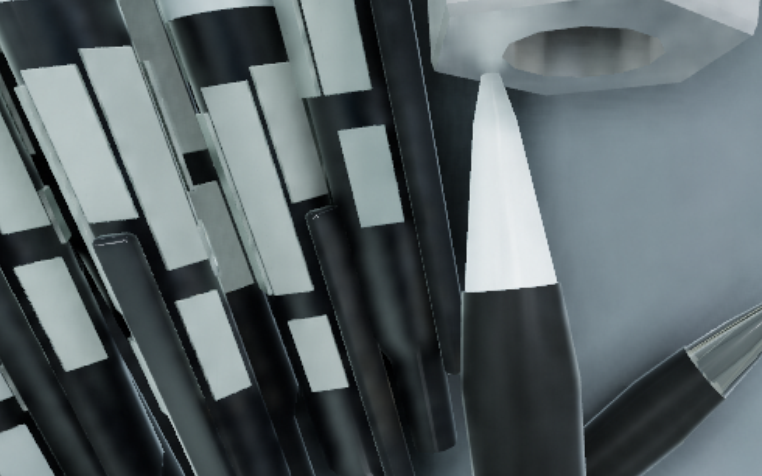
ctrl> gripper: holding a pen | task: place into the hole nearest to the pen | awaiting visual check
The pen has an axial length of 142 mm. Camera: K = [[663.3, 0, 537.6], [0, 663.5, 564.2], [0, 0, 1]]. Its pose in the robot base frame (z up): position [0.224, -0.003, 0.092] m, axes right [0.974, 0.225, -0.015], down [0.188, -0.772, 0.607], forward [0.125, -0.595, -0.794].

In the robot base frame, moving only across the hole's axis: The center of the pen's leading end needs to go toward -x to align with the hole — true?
No
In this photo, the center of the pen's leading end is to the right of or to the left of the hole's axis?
Left
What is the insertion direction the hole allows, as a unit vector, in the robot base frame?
[-0.24, 0.94, -0.24]
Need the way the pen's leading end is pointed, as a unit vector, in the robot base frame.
[-0.31, 0.93, -0.21]
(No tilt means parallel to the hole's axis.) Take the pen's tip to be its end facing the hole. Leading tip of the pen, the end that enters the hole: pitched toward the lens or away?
Toward the lens
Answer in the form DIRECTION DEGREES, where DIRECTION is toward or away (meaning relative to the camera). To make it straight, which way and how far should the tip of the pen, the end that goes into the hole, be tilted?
away 2
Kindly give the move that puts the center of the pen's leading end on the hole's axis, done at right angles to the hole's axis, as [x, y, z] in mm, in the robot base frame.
[6.6, 2.2, 2.0]
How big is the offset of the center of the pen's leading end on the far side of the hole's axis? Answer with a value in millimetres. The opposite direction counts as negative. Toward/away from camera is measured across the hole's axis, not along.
2.2
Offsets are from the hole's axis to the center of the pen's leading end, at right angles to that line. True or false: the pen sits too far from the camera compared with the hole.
True
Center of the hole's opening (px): (582, 54)
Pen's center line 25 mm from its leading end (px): (522, 403)
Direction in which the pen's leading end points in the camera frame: [-0.09, -0.90, -0.42]
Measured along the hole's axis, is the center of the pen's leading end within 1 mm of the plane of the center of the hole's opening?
Yes
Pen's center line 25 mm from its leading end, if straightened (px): (502, 406)
